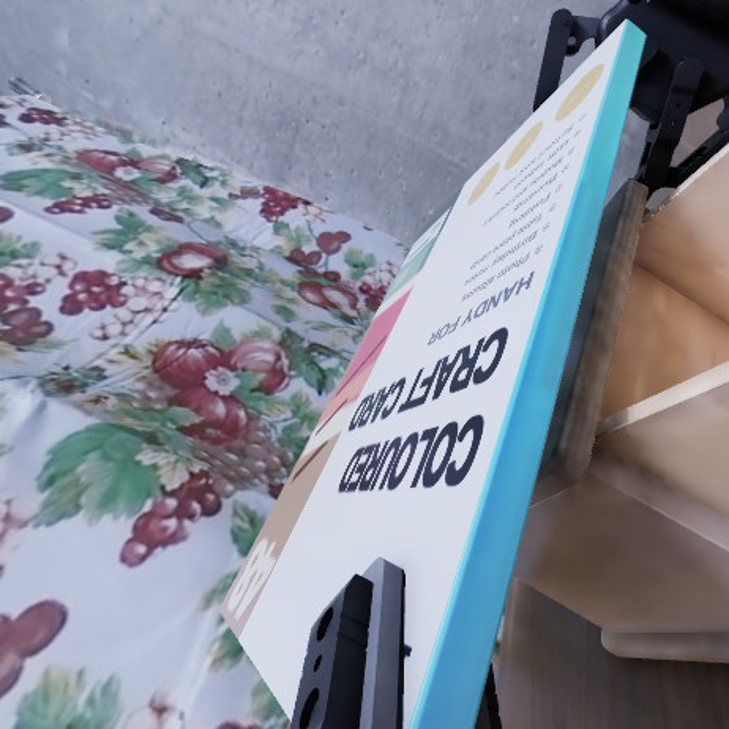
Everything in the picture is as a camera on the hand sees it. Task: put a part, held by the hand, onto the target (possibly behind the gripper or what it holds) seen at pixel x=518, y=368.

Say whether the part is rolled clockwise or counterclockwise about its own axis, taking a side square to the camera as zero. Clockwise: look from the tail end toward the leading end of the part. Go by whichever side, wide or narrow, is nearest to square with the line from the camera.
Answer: Counterclockwise

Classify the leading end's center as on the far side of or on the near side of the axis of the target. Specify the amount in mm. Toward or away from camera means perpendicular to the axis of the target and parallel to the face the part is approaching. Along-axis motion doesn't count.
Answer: Unclear from this view: somewhere between 10.0 mm to the near side and 6.0 mm to the far side. A closer look or another angle would help.

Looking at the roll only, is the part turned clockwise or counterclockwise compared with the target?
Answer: Clockwise

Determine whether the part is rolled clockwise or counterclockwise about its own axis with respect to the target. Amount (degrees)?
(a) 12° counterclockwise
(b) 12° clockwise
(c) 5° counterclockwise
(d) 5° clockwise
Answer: d

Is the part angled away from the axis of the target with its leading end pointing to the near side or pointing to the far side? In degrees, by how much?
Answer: Far side, 15°

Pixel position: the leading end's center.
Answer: (434, 341)

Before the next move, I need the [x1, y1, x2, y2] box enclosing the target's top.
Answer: [417, 172, 630, 543]

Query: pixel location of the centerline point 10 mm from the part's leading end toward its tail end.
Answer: (418, 330)

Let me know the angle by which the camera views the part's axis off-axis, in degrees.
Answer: 73°

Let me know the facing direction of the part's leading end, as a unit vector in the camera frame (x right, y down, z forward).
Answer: [0.82, 0.55, 0.18]

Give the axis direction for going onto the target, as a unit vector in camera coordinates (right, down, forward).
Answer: [0.88, 0.47, -0.08]

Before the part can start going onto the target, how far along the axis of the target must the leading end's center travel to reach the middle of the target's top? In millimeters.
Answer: 42.0 mm

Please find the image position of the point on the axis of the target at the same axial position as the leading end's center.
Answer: (442, 326)

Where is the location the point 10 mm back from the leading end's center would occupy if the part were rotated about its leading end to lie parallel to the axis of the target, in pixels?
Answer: (417, 331)

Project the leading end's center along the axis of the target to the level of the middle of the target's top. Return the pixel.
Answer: (511, 383)

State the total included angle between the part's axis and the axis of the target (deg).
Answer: 16°
